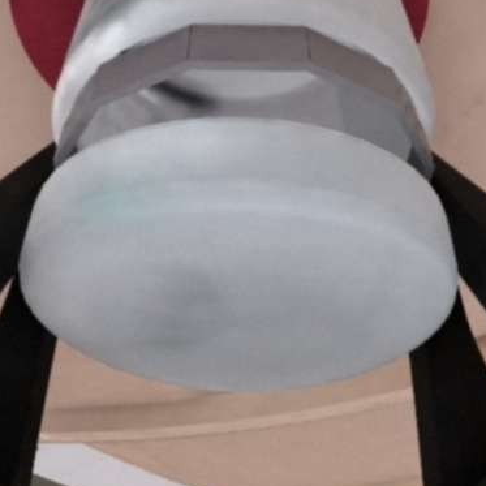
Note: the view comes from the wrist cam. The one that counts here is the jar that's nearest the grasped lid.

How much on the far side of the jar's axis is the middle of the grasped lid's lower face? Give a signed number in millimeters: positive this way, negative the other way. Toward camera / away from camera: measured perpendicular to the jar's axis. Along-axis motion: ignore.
8.1
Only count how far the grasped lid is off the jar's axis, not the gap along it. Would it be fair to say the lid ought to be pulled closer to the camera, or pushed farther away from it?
pulled
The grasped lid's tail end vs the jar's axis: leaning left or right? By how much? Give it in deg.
left, 1 degree
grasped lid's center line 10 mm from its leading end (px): (237, 318)
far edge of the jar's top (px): (244, 291)
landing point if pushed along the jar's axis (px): (239, 232)
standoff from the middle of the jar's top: 4.9 mm
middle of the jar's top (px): (244, 200)
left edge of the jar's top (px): (57, 194)
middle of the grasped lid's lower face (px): (238, 259)
